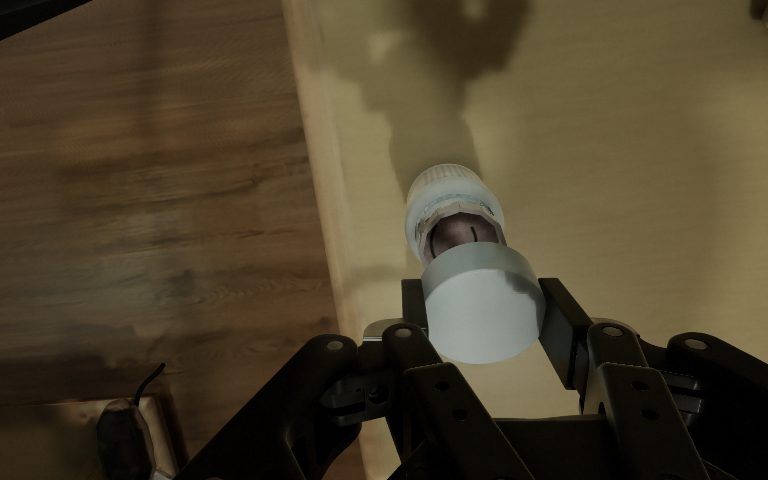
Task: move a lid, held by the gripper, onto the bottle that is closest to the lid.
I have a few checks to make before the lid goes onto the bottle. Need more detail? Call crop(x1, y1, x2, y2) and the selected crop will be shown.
crop(320, 160, 560, 400)
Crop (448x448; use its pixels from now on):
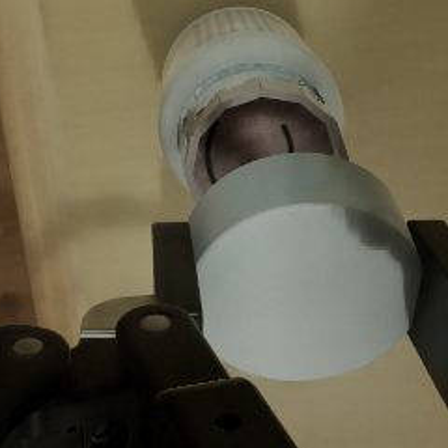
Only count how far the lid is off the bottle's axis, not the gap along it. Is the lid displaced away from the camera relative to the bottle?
Yes
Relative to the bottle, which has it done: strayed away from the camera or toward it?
away
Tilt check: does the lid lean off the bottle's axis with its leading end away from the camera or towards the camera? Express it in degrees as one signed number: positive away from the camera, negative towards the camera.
-15
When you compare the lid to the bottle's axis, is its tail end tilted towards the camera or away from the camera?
Away
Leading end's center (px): (292, 243)
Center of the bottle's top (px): (266, 167)
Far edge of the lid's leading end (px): (318, 320)
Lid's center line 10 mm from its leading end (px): (299, 276)
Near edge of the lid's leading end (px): (262, 157)
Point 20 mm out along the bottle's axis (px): (276, 197)
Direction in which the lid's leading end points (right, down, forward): [0.04, -0.53, 0.85]
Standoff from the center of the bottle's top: 29.6 mm
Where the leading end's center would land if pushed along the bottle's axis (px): (276, 193)
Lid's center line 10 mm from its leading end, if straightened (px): (299, 264)
